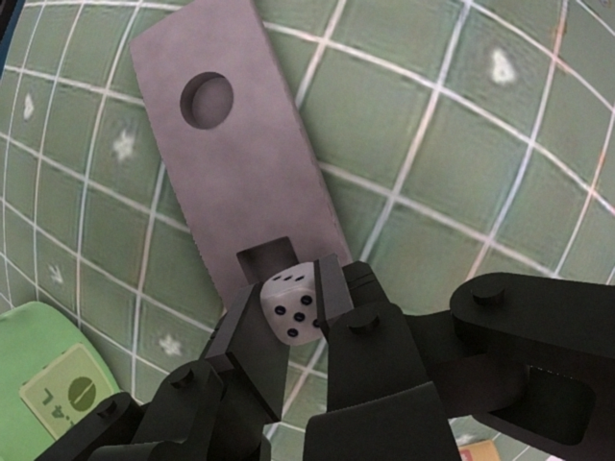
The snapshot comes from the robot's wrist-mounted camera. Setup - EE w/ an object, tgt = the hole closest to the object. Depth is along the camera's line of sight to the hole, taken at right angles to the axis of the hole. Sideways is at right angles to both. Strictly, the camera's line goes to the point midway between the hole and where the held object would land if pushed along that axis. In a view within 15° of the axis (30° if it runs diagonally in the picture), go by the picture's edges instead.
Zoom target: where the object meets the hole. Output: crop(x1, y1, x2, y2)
crop(180, 110, 430, 360)
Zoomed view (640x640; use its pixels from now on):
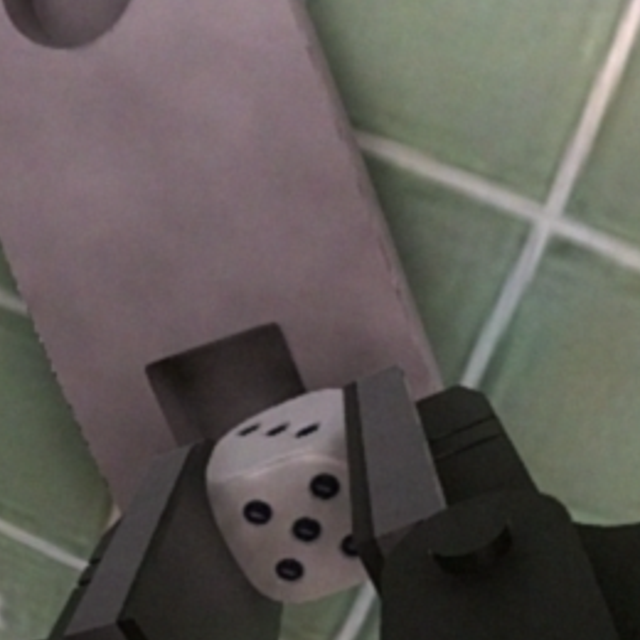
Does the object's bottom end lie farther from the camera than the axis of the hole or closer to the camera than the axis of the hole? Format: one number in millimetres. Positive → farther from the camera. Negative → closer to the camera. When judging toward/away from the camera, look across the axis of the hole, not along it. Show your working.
Leading end at (311, 461), hole at (236, 411)
Gap along the axis ≈ 18.6 mm
Pushed straight in, it lands at (328, 406)
Its miss has a component of 42.6 px closer to the camera
Scale that way ≈ 6.2 px/mm
Offset = 42.6 / 6.2 = 6.9 mm
Final answer: -6.9
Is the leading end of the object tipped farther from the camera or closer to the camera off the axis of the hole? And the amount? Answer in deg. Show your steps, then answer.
Leading end at (311, 461)
10 mm back along its center line: (308, 498)
If it were straight, that would be at (299, 499)
The difference has a component of 4.7 px closer to the camera
At about 7.74 px/mm, that's 4.7 / 7.74 = 0.6 mm
Its rear end leans asin(0.6 / 10) = 3° that way, so its leading end points farther from the camera
Final answer: 3° farther
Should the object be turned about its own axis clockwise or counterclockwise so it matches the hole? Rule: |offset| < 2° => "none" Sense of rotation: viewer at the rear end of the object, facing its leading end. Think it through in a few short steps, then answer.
Across its leading end, its midline runs from (248, 486) to (376, 434)
Matched to the hole, that would run from (246, 482) to (378, 439)
So it's rolled about 4° counterclockwise
Final answer: clockwise
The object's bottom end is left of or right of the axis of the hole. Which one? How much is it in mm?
12.0 mm right
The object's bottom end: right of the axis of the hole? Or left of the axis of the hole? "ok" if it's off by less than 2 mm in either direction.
right
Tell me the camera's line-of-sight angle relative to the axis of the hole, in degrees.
26
